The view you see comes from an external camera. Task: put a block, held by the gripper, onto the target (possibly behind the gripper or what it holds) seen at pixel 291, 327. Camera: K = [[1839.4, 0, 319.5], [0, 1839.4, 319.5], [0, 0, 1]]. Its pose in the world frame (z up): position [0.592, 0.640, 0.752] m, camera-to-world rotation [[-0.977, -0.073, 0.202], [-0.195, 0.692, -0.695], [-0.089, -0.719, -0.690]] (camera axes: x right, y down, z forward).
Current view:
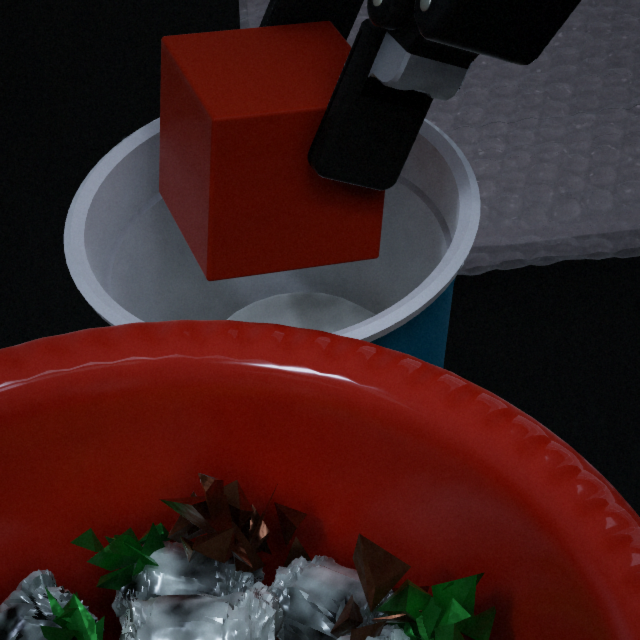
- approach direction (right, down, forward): [0.09, 0.72, 0.69]
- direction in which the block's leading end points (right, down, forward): [-0.06, 0.83, 0.56]
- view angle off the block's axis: 59 degrees

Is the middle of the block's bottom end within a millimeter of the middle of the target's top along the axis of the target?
no
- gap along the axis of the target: 31.4 mm
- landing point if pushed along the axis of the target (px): (279, 316)
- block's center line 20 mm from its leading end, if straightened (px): (257, 162)

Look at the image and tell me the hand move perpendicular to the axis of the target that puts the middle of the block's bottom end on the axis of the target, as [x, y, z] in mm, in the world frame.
[-4.0, 4.0, 0.0]

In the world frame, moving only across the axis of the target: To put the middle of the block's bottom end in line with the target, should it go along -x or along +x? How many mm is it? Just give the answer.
-x, 4.0 mm

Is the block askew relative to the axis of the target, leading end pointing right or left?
left

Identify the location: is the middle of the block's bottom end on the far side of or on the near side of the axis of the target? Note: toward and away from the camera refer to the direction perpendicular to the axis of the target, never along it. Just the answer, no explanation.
far side

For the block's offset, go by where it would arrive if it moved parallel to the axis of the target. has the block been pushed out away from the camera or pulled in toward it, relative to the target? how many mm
pushed out away from the camera, 5.0 mm

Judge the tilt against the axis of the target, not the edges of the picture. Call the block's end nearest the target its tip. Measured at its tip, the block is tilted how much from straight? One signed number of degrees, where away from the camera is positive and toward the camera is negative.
-9°

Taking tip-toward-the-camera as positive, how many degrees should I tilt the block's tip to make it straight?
-9 degrees

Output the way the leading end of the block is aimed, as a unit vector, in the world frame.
[0.11, 0.20, -0.97]
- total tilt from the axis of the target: 13 degrees
